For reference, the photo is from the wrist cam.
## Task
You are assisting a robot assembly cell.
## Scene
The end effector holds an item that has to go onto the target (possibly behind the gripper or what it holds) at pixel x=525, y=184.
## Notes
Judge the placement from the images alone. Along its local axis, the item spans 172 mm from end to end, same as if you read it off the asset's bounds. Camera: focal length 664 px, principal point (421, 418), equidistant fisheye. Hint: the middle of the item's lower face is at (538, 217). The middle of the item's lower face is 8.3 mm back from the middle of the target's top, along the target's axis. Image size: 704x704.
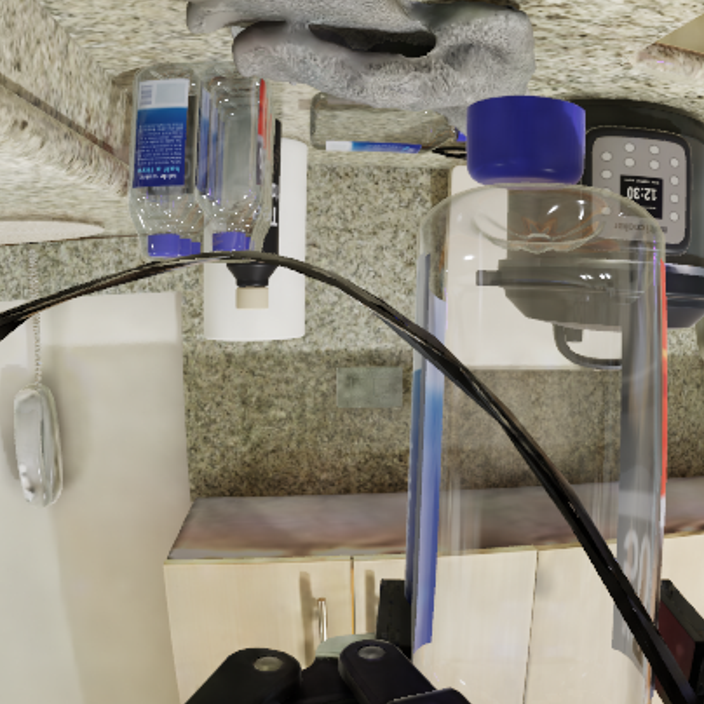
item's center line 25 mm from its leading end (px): (538, 308)
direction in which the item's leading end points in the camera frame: [0.04, -1.00, 0.07]
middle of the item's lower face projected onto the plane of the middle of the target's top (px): (538, 187)
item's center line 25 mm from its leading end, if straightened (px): (535, 310)
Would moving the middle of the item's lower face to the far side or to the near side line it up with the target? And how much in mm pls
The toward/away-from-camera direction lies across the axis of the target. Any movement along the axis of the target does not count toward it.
Unclear from this view: probably between 8 mm to the near side and 5 mm to the far side. A closer look or another angle would help.
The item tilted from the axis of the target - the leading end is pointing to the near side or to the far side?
far side
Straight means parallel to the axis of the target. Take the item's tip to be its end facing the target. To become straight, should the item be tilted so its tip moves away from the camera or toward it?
It should be tilted so its tip moves toward the camera.
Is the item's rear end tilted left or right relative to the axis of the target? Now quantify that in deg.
1° right
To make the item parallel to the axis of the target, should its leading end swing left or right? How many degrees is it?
1° right
